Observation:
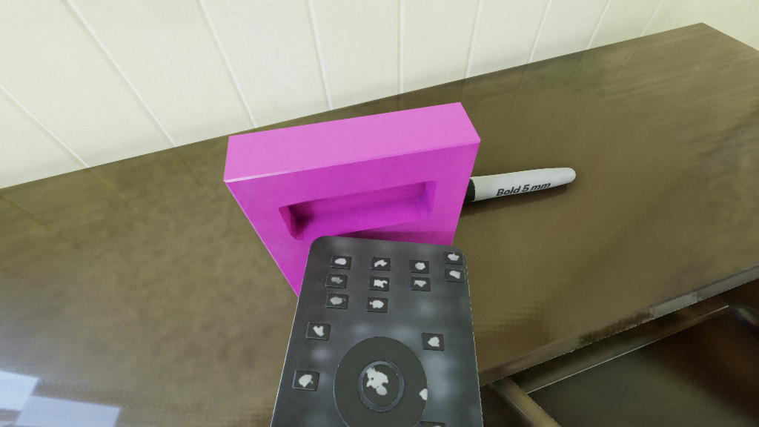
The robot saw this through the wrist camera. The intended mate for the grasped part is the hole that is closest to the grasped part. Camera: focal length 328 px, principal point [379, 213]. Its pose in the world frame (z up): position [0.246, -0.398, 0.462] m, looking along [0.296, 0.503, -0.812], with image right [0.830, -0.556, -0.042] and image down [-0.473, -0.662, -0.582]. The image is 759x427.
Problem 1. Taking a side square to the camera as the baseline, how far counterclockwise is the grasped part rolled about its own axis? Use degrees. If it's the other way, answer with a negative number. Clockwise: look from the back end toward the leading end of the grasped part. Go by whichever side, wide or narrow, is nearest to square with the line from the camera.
-2
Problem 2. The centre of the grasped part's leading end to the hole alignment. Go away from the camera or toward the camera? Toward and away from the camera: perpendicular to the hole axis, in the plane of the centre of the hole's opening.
toward
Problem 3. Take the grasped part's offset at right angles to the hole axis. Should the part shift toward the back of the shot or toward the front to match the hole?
Toward the front
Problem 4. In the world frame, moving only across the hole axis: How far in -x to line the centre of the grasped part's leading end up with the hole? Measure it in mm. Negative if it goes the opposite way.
6.8
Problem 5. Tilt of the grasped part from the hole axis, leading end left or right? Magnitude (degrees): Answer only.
14° right
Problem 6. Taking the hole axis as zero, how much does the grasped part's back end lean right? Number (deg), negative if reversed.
-14
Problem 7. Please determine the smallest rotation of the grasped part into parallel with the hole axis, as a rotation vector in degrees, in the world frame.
[1, 0, 14]
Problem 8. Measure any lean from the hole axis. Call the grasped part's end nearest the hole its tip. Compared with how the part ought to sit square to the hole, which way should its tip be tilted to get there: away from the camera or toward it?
Toward it
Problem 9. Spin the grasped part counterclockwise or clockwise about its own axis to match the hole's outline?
counterclockwise
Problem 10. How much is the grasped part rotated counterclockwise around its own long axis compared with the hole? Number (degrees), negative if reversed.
-5
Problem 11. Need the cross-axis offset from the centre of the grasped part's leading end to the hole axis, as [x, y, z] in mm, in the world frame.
[-6.8, 2.9, 12.9]
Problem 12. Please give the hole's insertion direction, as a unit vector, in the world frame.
[0.40, 0.92, 0.00]
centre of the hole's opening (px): [361, 212]
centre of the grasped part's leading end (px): [386, 253]
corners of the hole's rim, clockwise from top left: [276, 206], [437, 179], [431, 218], [294, 242]
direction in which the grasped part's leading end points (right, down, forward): [0.06, -0.80, 0.59]
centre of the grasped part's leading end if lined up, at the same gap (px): [366, 240]
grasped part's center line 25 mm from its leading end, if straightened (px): [400, 313]
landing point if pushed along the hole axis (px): [381, 227]
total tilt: 14°
